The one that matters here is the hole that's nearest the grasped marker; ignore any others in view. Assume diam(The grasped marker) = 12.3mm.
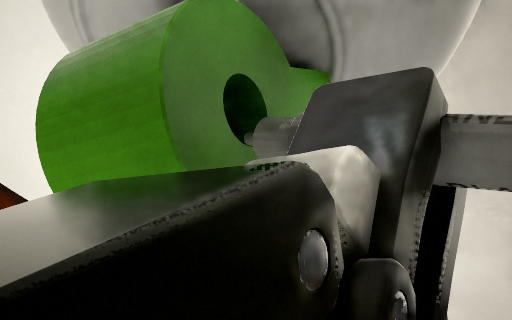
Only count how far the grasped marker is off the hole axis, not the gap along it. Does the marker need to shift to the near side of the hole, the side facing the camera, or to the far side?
far
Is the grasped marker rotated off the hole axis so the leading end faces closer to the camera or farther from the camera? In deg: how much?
11° farther
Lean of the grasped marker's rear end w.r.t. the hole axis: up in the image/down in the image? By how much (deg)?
11° down
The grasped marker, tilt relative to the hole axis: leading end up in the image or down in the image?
Up
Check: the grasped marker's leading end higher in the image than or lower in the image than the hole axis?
Lower
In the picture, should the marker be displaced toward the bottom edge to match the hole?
No
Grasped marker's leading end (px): [245, 138]
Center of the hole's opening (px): [246, 109]
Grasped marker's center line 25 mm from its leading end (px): [342, 144]
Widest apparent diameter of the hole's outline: 75 px
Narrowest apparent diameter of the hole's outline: 42 px
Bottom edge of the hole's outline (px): [255, 146]
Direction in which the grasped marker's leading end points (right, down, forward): [-0.73, -0.07, 0.68]
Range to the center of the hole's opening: 12.8 cm
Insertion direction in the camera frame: [-0.81, 0.17, 0.56]
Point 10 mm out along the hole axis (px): [282, 100]
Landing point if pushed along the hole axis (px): [233, 141]
